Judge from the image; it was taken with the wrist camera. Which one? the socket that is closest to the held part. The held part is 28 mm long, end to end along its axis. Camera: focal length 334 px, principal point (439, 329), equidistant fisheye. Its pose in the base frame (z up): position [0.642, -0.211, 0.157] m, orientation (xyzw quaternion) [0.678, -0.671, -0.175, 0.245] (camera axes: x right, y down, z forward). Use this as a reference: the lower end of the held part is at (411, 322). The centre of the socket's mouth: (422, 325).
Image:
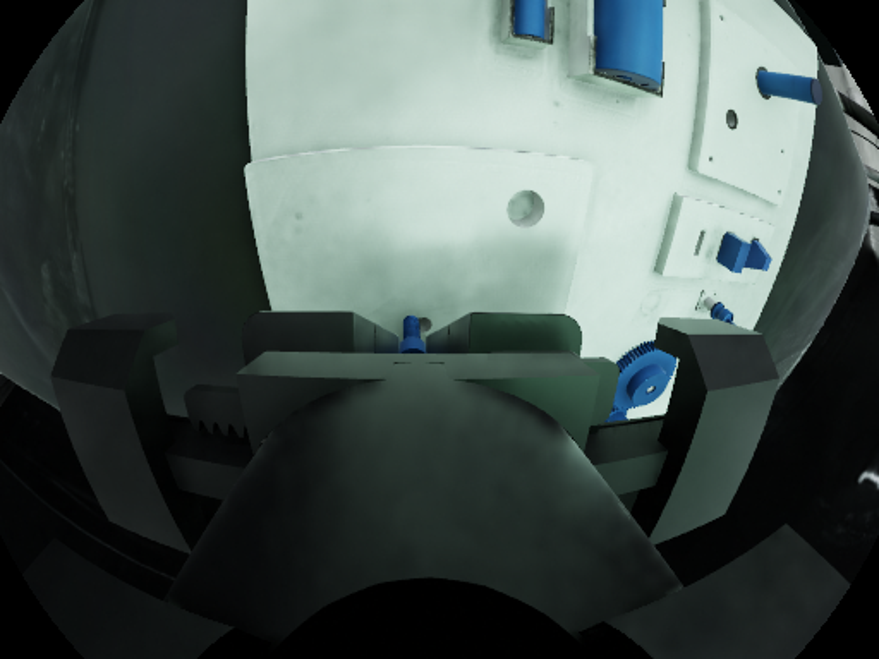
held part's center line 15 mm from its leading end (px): (411, 340)
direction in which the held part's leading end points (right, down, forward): [-0.09, -0.58, 0.81]
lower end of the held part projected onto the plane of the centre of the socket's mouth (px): (411, 320)
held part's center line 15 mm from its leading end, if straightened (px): (411, 340)
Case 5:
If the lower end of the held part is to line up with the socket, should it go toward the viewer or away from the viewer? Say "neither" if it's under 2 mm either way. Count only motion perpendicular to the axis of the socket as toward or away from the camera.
away
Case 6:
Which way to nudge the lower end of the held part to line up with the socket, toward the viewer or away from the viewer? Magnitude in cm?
away, 0.33 cm
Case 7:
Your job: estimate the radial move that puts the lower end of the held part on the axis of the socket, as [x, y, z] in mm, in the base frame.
[-2.9, -5.8, 0.0]
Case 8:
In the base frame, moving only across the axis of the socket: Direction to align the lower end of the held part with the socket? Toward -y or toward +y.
-y
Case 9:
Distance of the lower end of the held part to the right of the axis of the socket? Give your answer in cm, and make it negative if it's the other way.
-0.56
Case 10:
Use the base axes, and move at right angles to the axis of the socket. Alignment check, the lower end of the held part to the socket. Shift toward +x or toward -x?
-x
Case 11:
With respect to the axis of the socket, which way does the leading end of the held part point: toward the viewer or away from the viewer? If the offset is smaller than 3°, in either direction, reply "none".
none
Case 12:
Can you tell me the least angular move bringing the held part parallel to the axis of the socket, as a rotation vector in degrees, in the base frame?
[0, 1, 0]
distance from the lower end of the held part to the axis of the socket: 0.65 cm
